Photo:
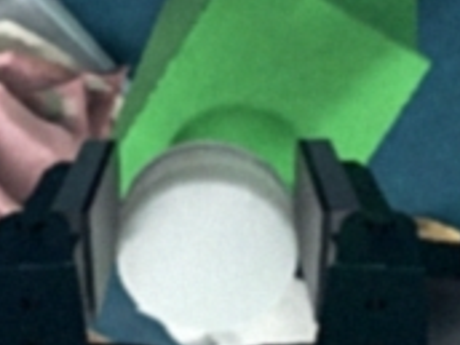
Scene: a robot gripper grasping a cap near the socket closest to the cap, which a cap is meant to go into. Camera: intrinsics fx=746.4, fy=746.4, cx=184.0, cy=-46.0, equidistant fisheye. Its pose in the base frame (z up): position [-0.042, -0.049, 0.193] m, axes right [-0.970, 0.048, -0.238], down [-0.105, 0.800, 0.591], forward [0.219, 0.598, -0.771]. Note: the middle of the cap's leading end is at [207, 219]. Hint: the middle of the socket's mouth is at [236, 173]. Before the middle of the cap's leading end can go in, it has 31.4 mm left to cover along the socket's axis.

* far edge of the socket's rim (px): [239, 240]
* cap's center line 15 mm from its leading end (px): [207, 251]
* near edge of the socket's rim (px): [233, 102]
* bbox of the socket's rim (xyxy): [161, 102, 311, 239]
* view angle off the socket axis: 23°
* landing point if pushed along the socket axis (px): [207, 166]

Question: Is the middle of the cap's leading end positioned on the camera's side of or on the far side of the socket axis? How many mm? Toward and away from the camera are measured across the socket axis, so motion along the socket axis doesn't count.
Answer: camera's side, 2.4 mm

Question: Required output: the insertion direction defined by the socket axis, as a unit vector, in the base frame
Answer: [0.20, 0.52, -0.83]

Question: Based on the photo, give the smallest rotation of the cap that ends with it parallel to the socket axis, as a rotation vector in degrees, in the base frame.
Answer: [0, 0, 0]

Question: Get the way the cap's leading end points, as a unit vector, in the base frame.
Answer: [0.20, 0.52, -0.83]

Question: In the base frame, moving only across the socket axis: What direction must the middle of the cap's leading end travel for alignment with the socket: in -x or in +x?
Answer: -x
